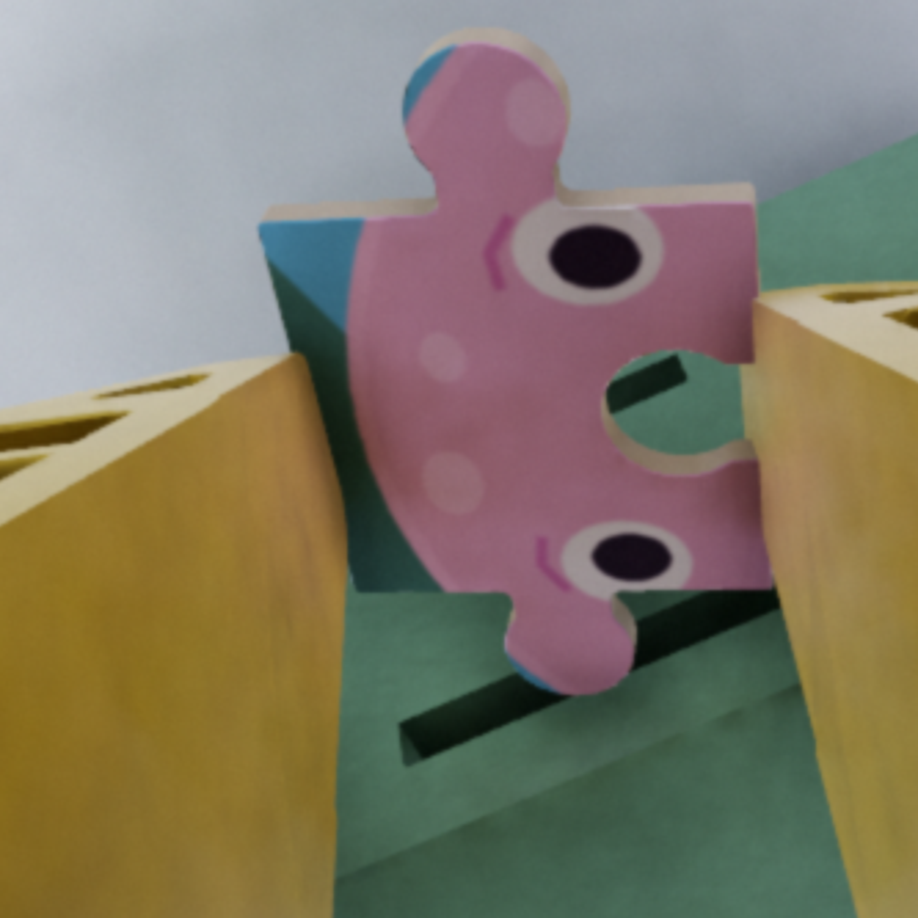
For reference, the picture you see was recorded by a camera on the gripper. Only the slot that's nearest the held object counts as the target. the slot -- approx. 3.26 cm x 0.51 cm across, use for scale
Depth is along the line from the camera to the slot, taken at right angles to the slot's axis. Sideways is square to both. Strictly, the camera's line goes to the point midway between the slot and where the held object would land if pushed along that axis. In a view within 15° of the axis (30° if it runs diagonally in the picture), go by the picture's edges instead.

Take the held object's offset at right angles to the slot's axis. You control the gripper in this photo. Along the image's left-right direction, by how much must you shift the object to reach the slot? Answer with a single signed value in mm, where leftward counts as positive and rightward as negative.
-1.6 mm

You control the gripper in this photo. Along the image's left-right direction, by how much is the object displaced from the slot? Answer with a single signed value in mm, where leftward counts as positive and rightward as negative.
+1.6 mm

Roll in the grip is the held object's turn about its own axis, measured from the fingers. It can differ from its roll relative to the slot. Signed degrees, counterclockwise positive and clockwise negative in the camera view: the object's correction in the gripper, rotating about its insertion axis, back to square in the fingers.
10°

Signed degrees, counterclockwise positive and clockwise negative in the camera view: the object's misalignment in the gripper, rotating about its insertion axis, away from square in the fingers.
-10°

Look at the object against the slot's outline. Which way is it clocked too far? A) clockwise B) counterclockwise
A

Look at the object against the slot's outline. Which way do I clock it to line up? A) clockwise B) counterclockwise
B

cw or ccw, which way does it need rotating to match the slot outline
ccw

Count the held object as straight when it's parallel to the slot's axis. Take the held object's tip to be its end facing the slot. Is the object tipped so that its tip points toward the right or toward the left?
Its tip points toward the left.

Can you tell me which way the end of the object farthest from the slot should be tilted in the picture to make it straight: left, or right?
Left

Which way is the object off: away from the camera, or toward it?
toward

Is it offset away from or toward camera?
Toward

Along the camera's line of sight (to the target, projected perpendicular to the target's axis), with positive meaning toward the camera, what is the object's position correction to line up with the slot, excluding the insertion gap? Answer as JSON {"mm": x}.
{"mm": -4.1}
